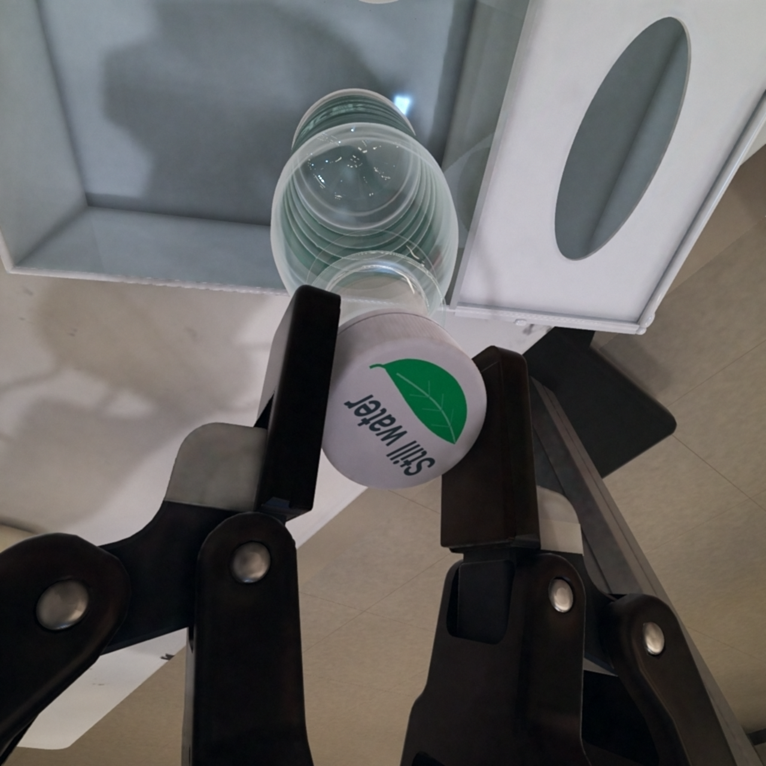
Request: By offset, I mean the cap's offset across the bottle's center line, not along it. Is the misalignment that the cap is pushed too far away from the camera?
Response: Yes
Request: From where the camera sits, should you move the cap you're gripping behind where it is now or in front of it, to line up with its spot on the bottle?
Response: In front
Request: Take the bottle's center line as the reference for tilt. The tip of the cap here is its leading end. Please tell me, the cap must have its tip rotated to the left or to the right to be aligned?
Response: To the right.
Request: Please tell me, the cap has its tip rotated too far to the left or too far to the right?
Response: Too far to the left.
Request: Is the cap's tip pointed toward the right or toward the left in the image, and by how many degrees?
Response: Toward the left, 10°
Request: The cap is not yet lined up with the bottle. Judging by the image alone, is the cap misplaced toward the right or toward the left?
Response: Toward the right
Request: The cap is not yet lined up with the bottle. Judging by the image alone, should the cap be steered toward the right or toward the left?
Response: Toward the left
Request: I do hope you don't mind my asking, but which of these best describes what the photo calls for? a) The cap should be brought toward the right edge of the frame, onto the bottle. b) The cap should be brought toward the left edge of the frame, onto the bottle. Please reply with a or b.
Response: b
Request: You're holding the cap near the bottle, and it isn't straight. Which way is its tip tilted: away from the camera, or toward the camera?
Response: away
